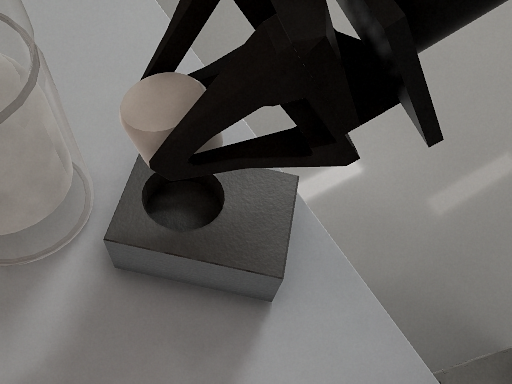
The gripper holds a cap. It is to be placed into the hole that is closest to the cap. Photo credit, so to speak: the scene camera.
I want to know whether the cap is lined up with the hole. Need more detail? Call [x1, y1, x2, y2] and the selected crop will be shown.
[80, 70, 270, 260]
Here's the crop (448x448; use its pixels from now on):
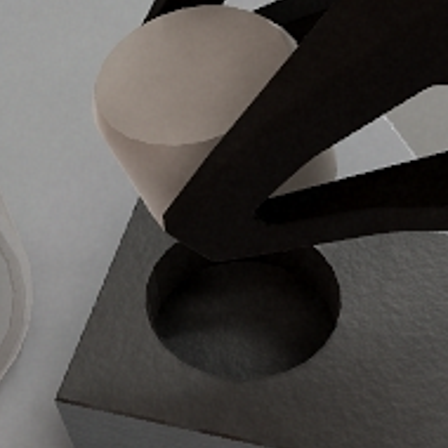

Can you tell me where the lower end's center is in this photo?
x=241, y=175

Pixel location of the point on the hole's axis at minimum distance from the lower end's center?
x=240, y=194

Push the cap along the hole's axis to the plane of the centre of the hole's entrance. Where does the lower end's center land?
x=245, y=279

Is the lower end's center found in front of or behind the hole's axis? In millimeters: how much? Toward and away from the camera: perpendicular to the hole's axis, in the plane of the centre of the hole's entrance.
Behind, 5 mm

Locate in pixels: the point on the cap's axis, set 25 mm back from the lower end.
x=201, y=87

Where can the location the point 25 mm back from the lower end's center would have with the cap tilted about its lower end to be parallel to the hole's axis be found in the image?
x=238, y=87

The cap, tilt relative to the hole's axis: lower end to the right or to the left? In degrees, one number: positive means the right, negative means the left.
15

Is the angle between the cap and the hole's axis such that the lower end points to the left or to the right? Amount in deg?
Right, 15°

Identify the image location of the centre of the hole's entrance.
x=244, y=296

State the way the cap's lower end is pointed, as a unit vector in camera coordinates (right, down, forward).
[0.13, 0.52, 0.85]
